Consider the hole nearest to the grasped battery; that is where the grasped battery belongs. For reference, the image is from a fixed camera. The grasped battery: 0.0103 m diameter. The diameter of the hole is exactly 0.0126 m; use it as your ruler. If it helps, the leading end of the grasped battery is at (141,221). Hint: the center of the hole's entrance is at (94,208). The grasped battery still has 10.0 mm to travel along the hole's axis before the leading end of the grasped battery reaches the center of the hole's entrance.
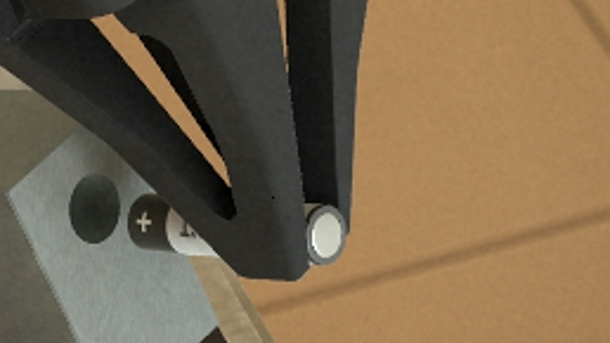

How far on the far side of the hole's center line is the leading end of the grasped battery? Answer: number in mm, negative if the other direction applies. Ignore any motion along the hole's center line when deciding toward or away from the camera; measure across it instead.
2.0

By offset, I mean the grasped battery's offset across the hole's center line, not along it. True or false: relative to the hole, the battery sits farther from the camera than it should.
True

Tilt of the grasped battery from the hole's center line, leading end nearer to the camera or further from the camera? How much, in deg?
1 deg nearer
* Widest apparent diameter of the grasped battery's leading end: 57 px
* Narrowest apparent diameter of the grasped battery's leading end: 40 px
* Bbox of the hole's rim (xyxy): [69, 173, 120, 243]
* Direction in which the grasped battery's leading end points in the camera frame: [-0.70, -0.08, 0.71]
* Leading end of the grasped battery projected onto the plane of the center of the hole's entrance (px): (102,218)
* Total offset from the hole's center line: 2.6 mm
